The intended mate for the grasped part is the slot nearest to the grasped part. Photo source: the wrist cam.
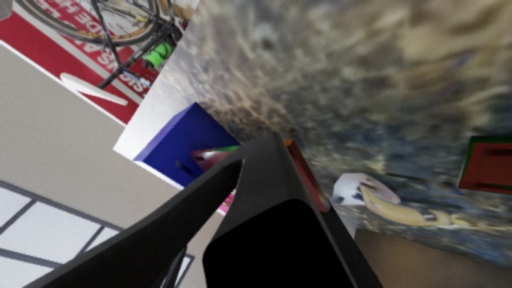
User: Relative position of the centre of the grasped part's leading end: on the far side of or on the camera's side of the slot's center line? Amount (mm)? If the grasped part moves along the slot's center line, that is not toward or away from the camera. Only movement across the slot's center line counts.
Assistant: Far side, 4.9 mm
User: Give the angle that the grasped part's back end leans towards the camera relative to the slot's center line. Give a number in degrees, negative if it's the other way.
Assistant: +1
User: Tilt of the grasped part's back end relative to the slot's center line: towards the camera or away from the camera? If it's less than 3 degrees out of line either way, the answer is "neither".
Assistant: neither
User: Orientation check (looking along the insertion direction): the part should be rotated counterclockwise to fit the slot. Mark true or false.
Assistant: True
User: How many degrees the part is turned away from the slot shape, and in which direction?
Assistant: 13° clockwise
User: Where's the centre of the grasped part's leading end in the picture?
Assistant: (204, 168)
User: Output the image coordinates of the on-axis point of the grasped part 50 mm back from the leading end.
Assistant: (250, 173)
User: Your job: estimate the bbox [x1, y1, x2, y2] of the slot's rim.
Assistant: [173, 159, 213, 188]
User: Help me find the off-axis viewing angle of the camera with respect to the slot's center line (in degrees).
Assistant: 22 degrees
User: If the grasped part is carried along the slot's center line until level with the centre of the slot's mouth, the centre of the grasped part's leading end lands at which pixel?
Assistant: (203, 168)
